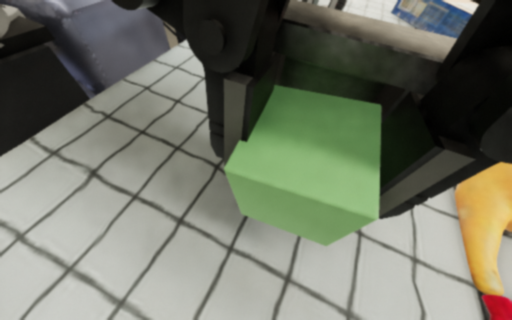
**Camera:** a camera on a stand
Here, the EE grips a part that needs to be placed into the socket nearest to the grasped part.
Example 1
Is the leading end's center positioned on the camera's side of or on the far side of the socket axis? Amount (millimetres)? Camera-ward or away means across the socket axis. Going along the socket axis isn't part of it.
Far side, 4 mm
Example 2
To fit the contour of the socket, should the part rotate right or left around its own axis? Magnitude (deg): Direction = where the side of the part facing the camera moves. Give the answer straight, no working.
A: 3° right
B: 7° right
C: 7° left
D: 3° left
B
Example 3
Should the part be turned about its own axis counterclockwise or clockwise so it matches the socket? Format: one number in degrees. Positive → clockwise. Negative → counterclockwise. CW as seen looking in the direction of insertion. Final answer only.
7
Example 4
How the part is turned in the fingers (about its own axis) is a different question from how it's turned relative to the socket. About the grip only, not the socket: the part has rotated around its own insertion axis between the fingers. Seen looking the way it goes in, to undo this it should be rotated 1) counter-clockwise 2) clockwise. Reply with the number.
2
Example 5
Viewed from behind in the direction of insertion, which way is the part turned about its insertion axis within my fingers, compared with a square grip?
Anticlockwise
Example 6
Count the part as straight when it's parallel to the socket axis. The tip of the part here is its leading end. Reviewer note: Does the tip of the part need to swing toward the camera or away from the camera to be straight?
The tip needs to swing 4° away from the camera.
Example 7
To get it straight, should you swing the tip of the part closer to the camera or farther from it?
farther
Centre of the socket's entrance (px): (315, 120)
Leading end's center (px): (310, 132)
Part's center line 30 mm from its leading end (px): (290, 199)
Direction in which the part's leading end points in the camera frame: [0.36, -0.79, 0.50]
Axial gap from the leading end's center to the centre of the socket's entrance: 3 mm
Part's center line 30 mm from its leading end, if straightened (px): (293, 197)
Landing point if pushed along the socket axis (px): (311, 127)
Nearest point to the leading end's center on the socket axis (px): (313, 125)
